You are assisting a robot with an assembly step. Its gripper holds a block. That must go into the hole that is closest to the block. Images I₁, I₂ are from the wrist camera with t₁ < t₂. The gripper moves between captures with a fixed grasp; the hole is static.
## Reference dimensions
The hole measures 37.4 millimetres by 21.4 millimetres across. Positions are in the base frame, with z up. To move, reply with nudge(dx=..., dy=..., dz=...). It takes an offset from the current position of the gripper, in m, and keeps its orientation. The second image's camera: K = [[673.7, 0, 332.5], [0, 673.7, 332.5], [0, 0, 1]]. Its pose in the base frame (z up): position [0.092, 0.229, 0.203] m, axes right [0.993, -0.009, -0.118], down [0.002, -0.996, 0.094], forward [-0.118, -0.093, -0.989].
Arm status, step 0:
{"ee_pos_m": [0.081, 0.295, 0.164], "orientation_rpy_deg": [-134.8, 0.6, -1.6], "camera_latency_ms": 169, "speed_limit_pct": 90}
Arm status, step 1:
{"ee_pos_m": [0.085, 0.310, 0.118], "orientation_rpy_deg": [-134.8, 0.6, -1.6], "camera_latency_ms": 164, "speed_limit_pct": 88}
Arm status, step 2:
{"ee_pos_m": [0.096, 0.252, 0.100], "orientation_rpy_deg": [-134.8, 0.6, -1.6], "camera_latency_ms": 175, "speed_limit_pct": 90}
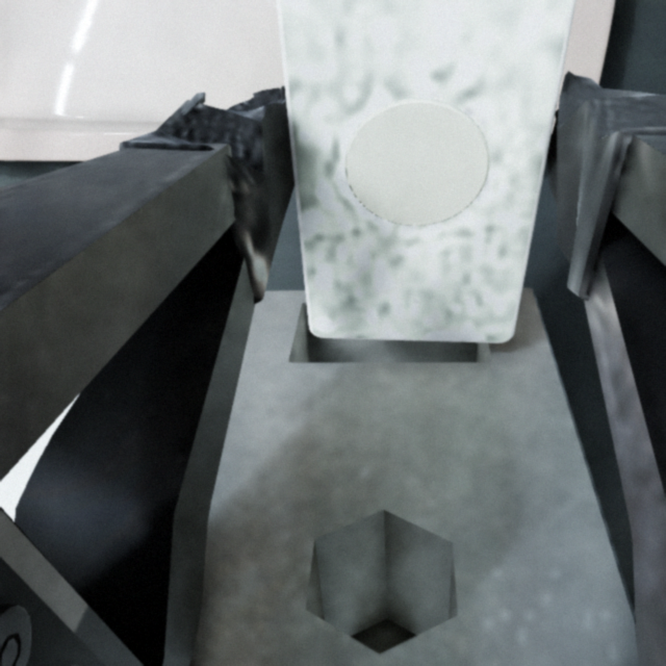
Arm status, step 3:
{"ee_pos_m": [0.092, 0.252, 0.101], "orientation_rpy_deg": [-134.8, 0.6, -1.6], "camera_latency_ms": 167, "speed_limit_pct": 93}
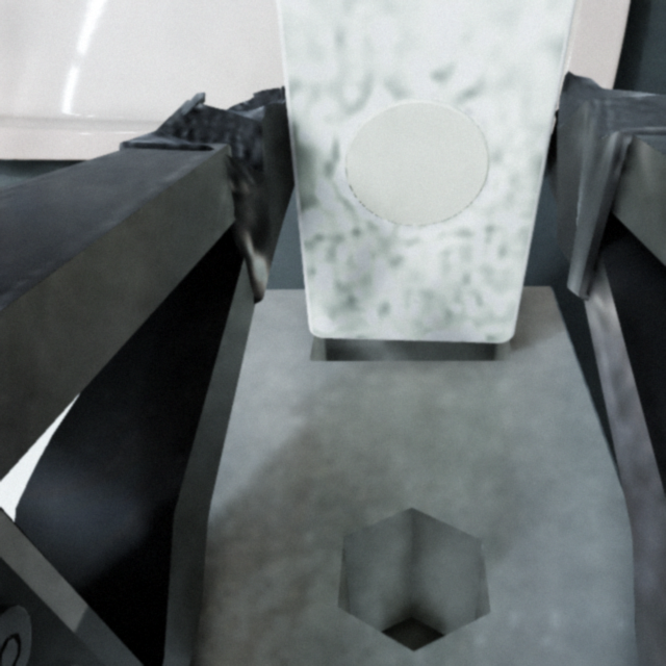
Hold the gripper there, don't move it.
nudge(dx=0.000, dy=0.000, dz=0.000)
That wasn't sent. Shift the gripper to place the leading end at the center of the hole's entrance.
nudge(dx=0.000, dy=-0.005, dz=-0.003)
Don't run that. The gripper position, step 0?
[0.081, 0.295, 0.164]
